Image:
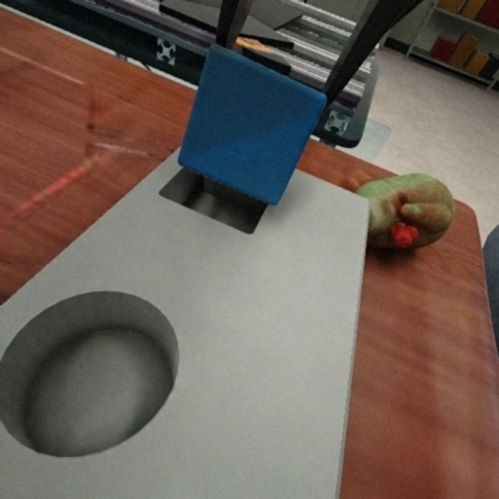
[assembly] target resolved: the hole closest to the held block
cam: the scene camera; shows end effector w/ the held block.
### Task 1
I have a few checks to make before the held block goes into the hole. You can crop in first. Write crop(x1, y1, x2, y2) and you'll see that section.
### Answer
crop(100, 10, 370, 280)
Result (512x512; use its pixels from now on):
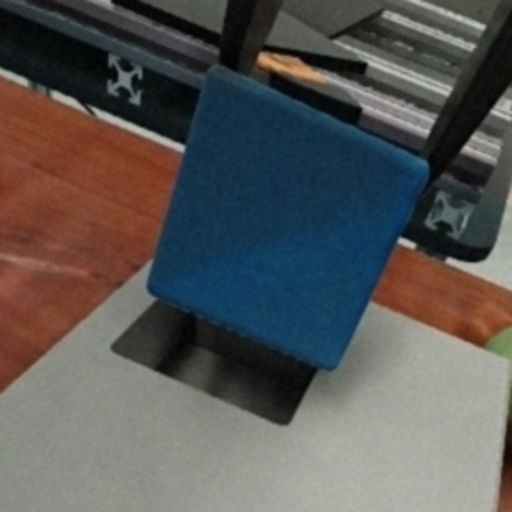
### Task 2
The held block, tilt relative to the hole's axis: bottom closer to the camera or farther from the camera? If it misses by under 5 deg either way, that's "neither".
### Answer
closer
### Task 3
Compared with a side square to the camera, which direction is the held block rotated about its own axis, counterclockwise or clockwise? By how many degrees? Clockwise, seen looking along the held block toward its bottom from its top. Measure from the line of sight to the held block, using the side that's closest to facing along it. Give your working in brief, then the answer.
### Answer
Across its bottom, its midline runs from (171, 275) to (338, 348)
Square to the camera, that would run from (169, 276) to (338, 346)
So it's rolled about 4° clockwise
So: clockwise, 4 deg
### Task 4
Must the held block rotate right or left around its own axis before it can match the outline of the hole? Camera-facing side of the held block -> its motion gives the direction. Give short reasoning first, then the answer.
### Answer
Across its bottom, its midline runs from (171, 275) to (338, 348)
Matched to the hole, that would run from (174, 273) to (337, 350)
So it's rolled about 6° right
So: left
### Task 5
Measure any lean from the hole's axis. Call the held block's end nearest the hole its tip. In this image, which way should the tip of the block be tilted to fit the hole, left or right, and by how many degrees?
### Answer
Right, 7 degrees
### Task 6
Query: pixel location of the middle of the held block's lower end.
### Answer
(255, 311)
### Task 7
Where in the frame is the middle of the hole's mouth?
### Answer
(233, 337)
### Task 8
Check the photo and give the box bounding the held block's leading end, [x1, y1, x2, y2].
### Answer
[140, 260, 342, 377]
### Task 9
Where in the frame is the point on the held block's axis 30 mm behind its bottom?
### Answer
(327, 126)
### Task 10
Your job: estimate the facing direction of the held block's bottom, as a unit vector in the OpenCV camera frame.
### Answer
[-0.37, 0.81, 0.46]
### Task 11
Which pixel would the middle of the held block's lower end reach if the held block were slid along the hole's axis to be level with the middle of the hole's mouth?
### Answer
(248, 339)
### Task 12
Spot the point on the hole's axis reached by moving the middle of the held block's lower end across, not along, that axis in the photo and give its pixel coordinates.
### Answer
(240, 310)
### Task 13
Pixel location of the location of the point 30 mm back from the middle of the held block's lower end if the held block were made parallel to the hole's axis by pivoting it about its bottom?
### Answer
(302, 129)
